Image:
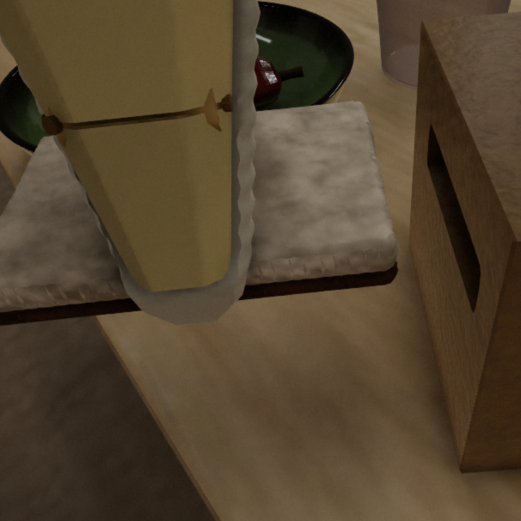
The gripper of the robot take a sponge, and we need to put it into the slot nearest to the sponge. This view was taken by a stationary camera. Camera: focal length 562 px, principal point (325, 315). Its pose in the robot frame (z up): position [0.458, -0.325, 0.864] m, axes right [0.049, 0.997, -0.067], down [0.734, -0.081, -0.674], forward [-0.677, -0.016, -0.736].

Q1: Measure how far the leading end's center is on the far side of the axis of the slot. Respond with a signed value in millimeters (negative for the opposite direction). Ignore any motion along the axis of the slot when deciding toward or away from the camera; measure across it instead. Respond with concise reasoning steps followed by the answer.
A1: Leading end at (382, 180), slot at (449, 207)
Gap along the axis ≈ 20.5 mm
Pushed straight in, it lands at (455, 174)
Its miss has a component of 6.9 px closer to the camera
Scale that way ≈ 0.76 px/mm
Offset = 6.9 / 0.76 = 9.1 mm
Answer: -9.1
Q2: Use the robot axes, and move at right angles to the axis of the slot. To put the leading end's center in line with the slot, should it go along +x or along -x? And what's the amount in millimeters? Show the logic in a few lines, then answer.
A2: Move down in the image ≈ 9.3 mm, along [0.59, 0.00, -0.81]
Move farther from the camera ≈ 9.1 mm, along [-0.81, 0.00, -0.59]
x: 9.3 × 0.59 + 9.1 × -0.81 = -1.9 mm
Answer: 1.9 mm -x
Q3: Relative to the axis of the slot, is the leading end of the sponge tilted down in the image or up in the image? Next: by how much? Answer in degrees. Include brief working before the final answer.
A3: Leading end at (382, 180)
50 mm back along its center line: (207, 200)
If it were straight, that would be at (207, 195)
The difference has a component of 4.6 px down in the image
At about 3.61 px/mm, that's 4.6 / 3.61 = 1.3 mm
Its tail end leans asin(1.3 / 50) = 1° that way, so its leading end points up in the image
Answer: 1 degree up
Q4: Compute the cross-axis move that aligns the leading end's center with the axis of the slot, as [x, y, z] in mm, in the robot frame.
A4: [-1.9, 0.0, -12.8]
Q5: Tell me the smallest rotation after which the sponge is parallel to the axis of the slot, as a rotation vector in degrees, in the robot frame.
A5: [-1, 0, -1]
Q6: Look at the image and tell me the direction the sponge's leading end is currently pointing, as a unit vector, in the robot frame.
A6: [-0.02, 1.00, 0.02]
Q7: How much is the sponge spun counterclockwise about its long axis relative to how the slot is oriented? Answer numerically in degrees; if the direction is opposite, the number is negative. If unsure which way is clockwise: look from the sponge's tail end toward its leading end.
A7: 0
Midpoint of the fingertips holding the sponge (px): (194, 213)
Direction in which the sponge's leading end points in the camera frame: [0.99, -0.11, -0.02]
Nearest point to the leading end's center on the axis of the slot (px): (381, 213)
